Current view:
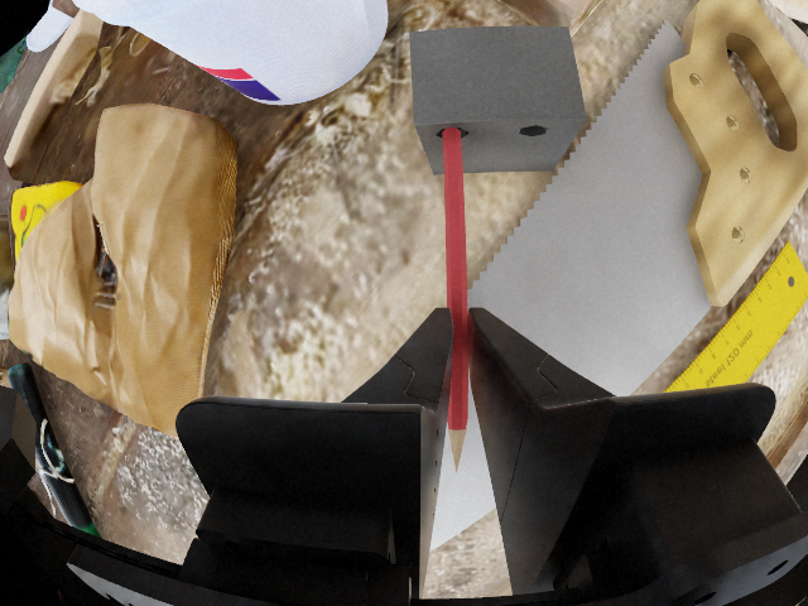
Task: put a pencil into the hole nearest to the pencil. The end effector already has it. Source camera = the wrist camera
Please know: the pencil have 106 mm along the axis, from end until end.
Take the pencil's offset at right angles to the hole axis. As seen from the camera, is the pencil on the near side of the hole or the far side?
near
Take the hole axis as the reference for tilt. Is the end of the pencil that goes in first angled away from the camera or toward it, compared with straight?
away
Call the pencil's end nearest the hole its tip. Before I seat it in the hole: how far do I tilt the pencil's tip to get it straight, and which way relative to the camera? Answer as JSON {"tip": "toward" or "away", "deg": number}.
{"tip": "toward", "deg": 10.7}
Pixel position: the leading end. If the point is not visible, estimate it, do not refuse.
(451, 132)
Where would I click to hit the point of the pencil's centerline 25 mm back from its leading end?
(454, 201)
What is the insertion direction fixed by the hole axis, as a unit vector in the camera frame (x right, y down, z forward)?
[-0.04, -1.00, -0.04]
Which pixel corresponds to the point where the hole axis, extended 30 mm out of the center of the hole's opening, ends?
(457, 220)
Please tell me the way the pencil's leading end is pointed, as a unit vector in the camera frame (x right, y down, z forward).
[0.00, -0.99, 0.15]
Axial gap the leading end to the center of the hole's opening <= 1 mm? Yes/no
Yes
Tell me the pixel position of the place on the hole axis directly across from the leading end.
(452, 135)
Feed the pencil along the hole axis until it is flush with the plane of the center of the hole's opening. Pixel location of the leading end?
(451, 130)
